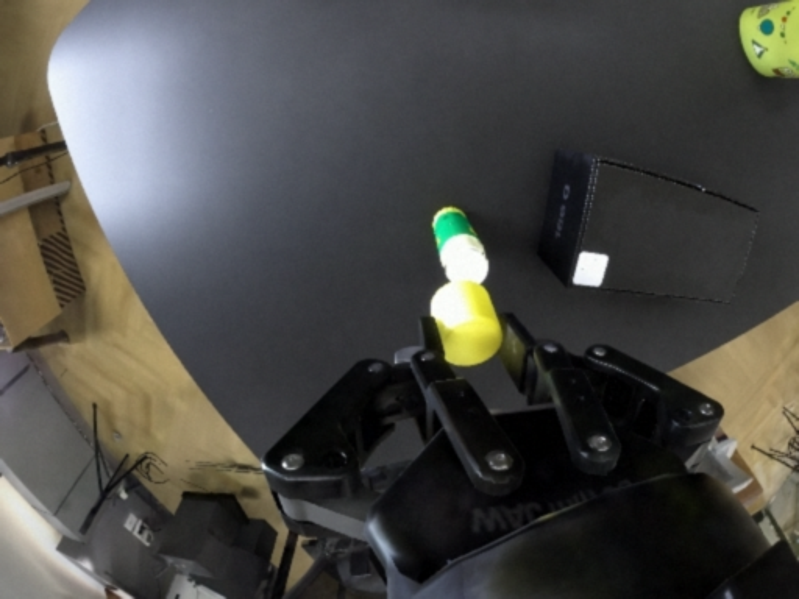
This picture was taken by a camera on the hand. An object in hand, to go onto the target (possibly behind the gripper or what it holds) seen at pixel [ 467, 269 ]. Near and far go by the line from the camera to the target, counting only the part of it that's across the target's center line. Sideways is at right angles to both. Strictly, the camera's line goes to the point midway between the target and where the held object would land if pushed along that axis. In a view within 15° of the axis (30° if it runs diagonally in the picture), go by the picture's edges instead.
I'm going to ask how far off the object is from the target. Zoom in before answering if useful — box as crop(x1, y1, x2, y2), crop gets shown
crop(360, 230, 530, 400)
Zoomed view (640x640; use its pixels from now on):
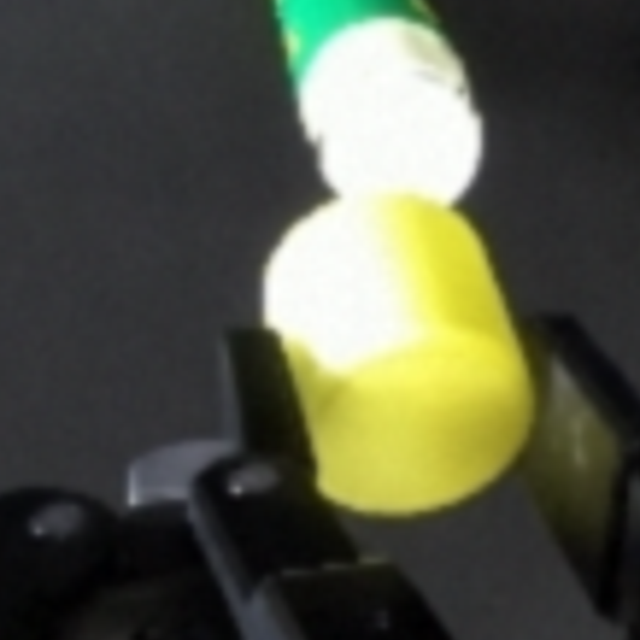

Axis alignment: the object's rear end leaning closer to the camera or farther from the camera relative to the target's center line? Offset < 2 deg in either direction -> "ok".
Farther

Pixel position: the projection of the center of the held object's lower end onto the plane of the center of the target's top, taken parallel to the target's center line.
(350, 184)

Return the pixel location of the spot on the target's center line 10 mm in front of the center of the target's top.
(413, 177)

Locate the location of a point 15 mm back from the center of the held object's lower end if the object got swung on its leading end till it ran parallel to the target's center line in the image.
(389, 340)

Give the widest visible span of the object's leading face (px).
225

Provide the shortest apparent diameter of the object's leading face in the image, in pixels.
176

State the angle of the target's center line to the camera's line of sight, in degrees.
23

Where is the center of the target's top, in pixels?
(404, 152)

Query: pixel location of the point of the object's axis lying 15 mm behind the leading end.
(395, 356)

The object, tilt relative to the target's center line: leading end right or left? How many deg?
0 deg

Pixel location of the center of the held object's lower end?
(376, 286)

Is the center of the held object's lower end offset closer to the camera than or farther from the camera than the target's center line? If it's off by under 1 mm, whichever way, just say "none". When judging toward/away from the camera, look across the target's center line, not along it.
Farther

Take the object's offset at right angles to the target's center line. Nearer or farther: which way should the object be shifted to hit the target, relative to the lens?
Nearer
